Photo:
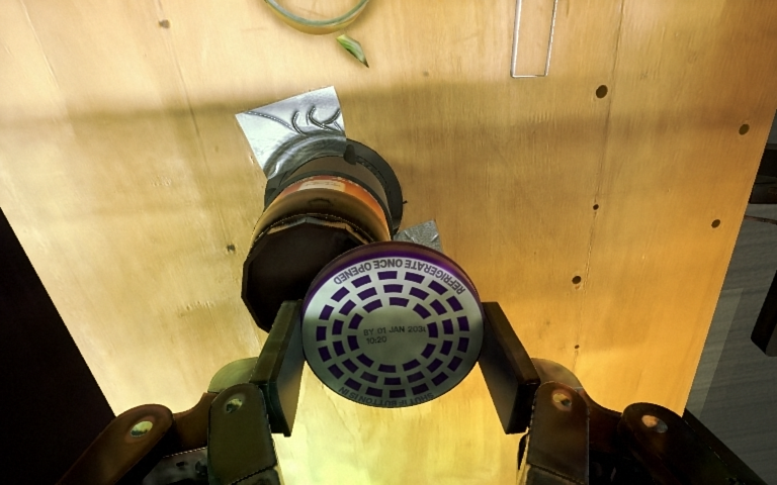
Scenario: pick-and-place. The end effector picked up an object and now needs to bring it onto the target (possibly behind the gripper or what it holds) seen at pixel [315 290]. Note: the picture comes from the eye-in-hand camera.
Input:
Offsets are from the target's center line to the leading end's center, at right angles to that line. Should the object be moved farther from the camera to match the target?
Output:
No
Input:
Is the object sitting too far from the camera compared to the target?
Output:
Yes
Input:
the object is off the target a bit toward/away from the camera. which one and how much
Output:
away, 2.4 mm
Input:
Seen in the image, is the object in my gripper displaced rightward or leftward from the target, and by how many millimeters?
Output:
Rightward, 30.0 mm
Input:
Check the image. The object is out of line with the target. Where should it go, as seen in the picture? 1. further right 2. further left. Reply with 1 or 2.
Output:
2
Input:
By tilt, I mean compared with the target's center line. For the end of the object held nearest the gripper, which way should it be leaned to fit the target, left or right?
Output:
right
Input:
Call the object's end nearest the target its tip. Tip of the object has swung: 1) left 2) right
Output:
2
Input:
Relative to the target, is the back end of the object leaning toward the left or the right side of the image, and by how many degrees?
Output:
Toward the left side, 4 degrees
